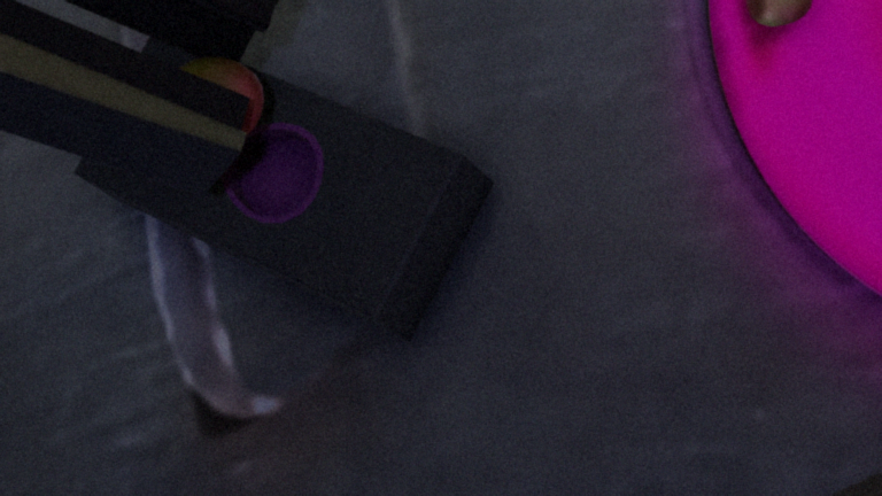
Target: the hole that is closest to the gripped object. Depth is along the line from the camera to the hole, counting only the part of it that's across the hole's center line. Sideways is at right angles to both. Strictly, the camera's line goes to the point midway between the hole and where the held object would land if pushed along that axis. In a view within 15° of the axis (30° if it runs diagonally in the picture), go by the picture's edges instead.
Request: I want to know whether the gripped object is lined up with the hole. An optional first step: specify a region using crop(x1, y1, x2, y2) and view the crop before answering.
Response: crop(150, 60, 370, 280)
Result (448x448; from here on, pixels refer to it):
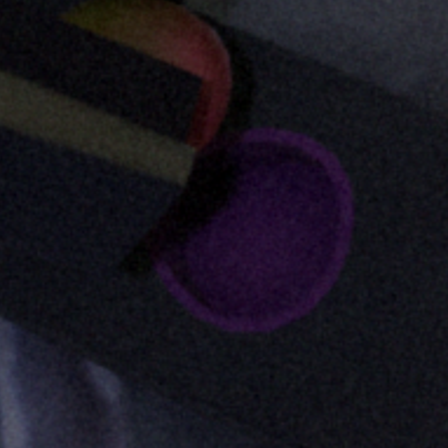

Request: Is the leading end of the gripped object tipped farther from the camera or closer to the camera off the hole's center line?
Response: Farther

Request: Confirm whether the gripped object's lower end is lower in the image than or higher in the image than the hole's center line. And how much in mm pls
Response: 4.7 mm higher

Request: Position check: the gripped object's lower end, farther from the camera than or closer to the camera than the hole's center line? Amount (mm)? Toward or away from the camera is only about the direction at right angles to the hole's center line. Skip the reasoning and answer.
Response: 3.2 mm farther

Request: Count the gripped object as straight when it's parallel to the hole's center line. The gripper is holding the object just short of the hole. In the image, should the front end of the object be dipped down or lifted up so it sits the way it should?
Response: up

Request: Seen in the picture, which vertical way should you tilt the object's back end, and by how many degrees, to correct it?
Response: Down, 5°
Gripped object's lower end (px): [140, 92]
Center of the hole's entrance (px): [245, 229]
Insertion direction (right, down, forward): [0.41, 0.32, 0.85]
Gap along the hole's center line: 22.2 mm
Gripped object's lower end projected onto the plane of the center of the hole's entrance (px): [252, 176]
